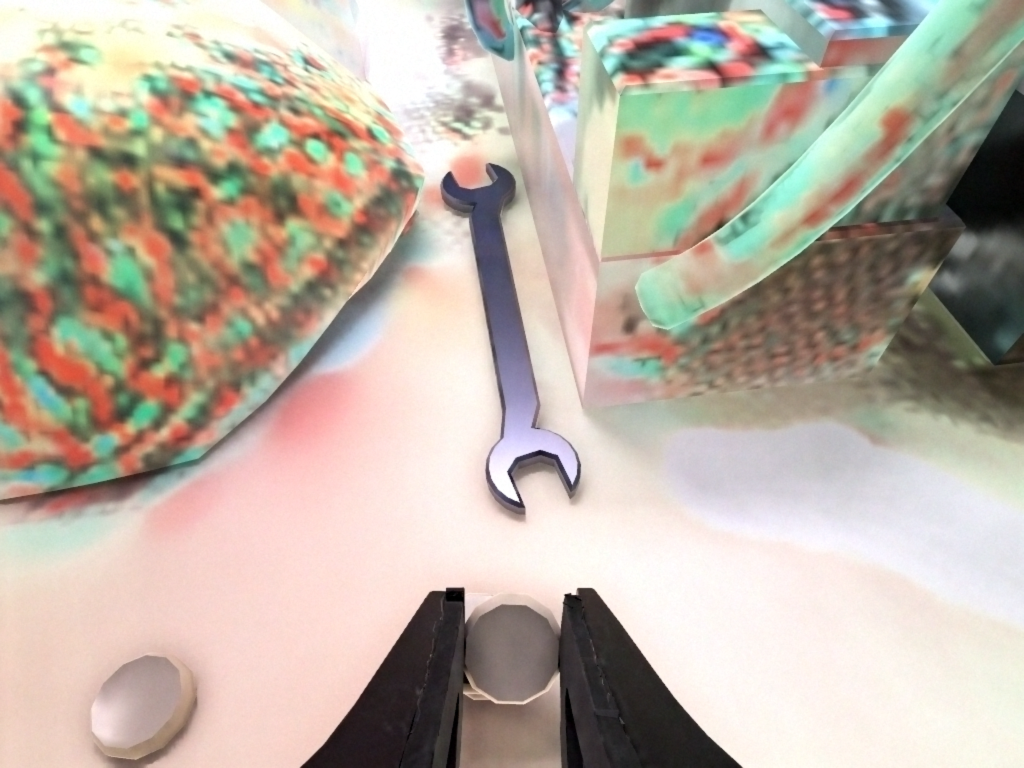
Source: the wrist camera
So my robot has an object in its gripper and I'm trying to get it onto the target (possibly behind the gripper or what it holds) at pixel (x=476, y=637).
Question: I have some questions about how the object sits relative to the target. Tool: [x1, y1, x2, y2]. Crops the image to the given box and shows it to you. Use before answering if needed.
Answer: [380, 458, 690, 768]
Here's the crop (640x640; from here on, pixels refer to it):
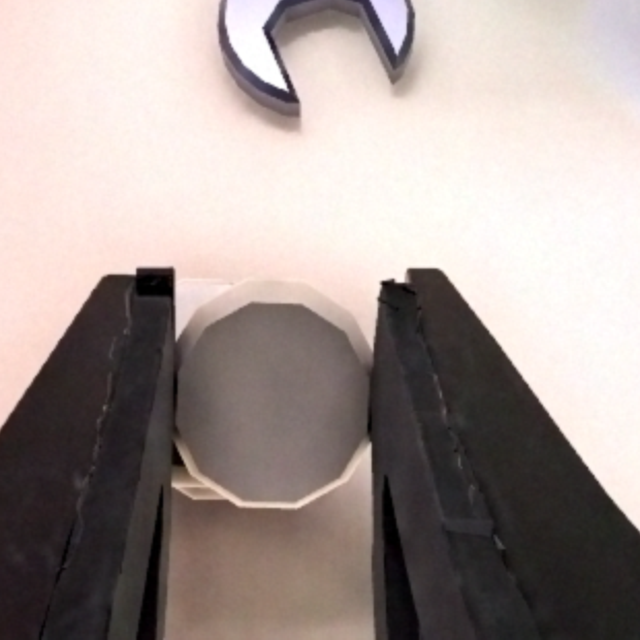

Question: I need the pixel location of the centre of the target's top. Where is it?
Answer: (199, 371)

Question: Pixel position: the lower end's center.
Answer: (271, 382)

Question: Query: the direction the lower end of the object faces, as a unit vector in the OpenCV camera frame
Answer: [-0.01, 0.11, 0.99]

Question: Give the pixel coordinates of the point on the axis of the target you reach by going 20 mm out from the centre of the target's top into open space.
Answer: (183, 277)

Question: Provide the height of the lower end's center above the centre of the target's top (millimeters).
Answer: 5.4 mm

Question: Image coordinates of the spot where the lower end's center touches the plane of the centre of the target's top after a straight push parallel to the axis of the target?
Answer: (272, 404)

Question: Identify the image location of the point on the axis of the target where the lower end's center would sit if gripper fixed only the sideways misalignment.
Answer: (195, 348)

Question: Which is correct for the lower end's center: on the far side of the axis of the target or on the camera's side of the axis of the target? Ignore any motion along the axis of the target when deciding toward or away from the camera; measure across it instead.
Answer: Camera's side

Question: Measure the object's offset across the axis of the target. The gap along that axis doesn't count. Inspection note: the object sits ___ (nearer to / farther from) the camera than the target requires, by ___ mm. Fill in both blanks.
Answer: Nearer to, 3.3 mm

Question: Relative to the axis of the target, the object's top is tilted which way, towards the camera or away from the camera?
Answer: Towards

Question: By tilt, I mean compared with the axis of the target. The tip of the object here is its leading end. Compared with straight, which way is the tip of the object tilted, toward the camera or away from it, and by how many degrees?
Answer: Away from the camera, 33°

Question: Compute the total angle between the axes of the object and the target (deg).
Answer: 34 degrees
